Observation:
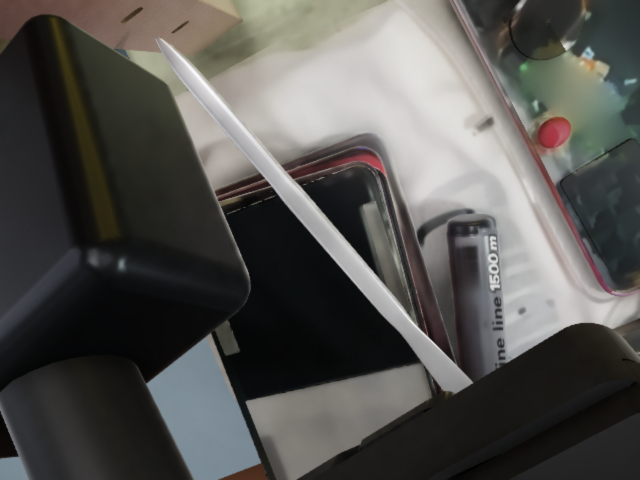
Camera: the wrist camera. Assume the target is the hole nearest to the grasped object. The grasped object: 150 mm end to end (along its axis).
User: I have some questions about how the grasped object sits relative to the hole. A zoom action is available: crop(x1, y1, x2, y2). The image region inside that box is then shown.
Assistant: crop(60, 0, 220, 160)
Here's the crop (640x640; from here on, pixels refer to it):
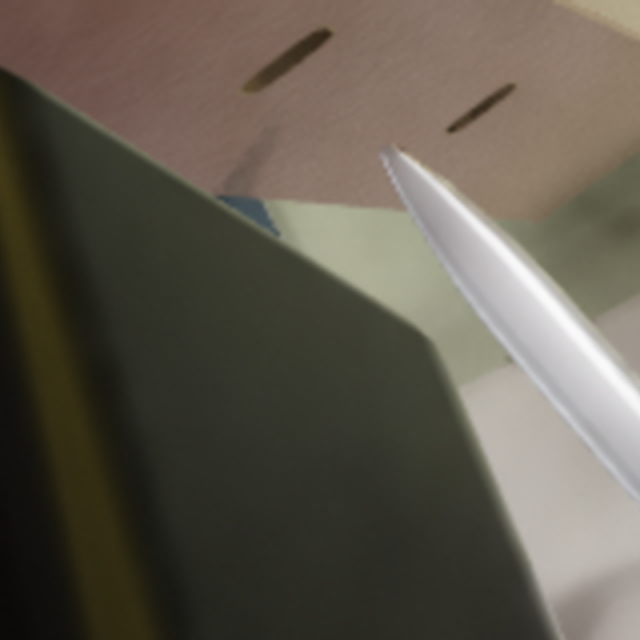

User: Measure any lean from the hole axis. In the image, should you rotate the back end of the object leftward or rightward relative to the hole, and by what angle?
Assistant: Leftward, 7°

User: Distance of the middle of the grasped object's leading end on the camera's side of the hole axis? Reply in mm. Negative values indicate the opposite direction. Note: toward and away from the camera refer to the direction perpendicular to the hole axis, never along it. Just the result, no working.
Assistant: -2.5

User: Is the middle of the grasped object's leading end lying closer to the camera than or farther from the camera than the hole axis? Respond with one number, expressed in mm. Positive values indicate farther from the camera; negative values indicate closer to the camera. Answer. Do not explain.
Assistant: 2.5

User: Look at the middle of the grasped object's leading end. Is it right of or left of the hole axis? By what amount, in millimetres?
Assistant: 2.0 mm right

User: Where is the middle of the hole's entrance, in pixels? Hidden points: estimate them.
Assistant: (287, 61)

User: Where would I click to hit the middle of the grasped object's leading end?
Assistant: (385, 147)

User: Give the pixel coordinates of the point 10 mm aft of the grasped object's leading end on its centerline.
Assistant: (495, 275)

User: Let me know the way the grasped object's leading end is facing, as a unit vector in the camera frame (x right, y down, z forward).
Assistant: [-0.64, -0.74, -0.21]

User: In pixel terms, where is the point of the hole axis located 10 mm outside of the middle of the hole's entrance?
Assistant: (387, 208)

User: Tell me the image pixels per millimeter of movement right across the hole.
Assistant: 16.4

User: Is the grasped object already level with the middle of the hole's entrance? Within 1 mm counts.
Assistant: no

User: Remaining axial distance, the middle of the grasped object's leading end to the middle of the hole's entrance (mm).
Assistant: 6.4 mm
